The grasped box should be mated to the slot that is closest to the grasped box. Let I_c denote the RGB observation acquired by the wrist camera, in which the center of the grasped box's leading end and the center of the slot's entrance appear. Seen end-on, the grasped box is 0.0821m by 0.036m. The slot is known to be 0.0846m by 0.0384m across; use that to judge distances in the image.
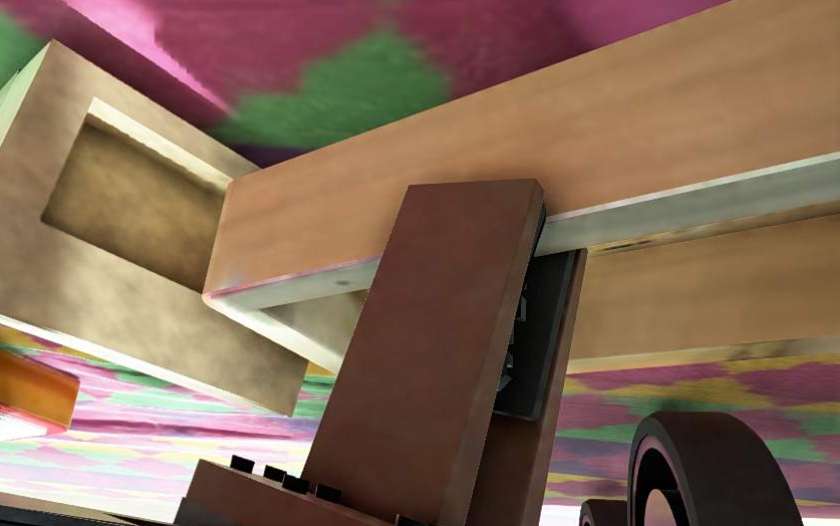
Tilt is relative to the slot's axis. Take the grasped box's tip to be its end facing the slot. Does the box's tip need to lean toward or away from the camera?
It needs to lean away from the camera.
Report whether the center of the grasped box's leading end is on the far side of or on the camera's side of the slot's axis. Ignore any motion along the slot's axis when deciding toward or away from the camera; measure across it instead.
Far side
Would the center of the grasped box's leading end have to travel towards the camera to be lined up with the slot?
Yes
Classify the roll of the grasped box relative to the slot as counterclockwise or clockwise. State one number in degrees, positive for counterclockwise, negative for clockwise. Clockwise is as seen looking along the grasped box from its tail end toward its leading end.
-1
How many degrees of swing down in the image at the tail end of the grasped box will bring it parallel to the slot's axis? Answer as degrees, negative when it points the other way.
7
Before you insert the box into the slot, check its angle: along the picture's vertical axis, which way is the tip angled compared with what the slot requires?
Down
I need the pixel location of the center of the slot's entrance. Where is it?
(197, 224)
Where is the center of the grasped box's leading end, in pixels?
(298, 297)
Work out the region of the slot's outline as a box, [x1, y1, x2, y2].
[38, 96, 315, 330]
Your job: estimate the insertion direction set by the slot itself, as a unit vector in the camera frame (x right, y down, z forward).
[-0.63, 0.03, 0.77]
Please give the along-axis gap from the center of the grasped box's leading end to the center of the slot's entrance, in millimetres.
12.8 mm
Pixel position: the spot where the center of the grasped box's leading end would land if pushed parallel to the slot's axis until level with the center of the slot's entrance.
(275, 297)
